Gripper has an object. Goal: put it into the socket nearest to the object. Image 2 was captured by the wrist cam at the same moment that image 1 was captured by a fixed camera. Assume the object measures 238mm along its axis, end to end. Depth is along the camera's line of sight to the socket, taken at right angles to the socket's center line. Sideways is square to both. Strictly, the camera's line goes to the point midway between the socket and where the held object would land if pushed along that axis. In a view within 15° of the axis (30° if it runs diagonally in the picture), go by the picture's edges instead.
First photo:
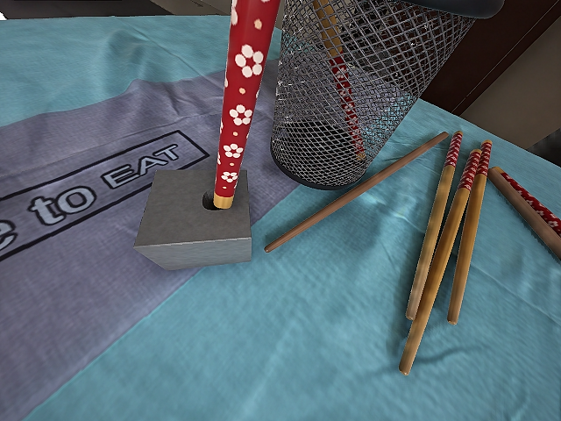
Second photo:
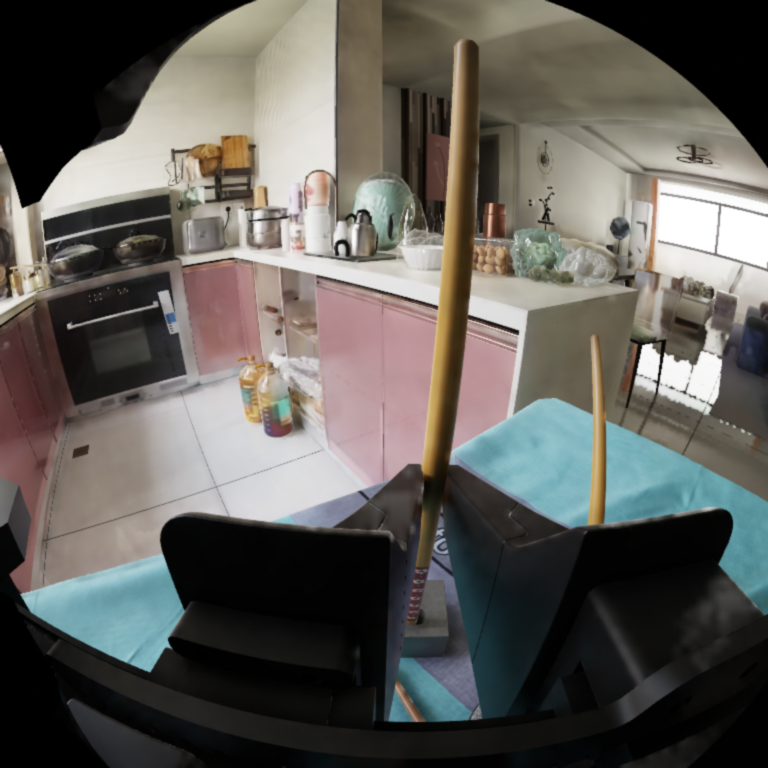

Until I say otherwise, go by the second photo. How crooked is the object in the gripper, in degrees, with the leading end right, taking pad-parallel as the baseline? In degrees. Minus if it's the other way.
0

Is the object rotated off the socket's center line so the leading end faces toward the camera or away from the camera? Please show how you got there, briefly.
Leading end at [410, 619]
50 mm back along its center line: [415, 589]
If it were straight, that would be at [416, 571]
The difference has a component of 17.3 px toward the camera
At about 1.68 px/mm, that's 17.3 / 1.68 = 10.3 mm
Its tail end leans asin(10.3 / 50) = 12° that way, so its leading end points away from the camera
Answer: away

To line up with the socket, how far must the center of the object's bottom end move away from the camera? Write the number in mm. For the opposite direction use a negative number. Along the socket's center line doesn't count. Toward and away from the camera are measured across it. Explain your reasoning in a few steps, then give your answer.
The second photo: leading end at [410, 619], socket at [415, 616]
The first photo: leading end at [222, 202], socket at [216, 199]
Let g be the gap along the axis, d the offset away from the second photo's camera, and s the offset to the right in the second photo
s ≈ -2.6 mm
In the second photo it looks -2.2 mm out along the axis: 0.49 g + 0.87 d + 0.01 s = -2.2
In the first photo it looks 2.2 mm across the axis (right is positive): -0.94 d + 0.34 s = 2.2
Solving: g = 1.4 mm, d = -3.3 mm
Answer: 3.3

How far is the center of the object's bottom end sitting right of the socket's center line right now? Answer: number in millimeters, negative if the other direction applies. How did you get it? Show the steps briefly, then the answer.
Leading end at [410, 619], socket at [415, 616]
Gap along the axis ≈ 1.4 mm
Pushed straight in, it lands at [410, 620]
Its miss has a component of 4.4 px left
Scale that way ≈ 1.73 px/mm
Offset = 4.4 / 1.73 = 2.5 mm
Answer: -2.5
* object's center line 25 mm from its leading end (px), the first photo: [230, 159]
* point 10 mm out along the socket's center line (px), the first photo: [212, 184]
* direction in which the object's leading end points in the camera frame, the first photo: [-0.35, 0.53, 0.77]
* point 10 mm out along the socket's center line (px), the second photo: [416, 608]
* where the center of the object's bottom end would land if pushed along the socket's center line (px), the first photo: [223, 204]

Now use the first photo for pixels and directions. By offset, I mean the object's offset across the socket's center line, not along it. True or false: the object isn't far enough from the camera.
True

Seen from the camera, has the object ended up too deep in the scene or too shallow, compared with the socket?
Too shallow
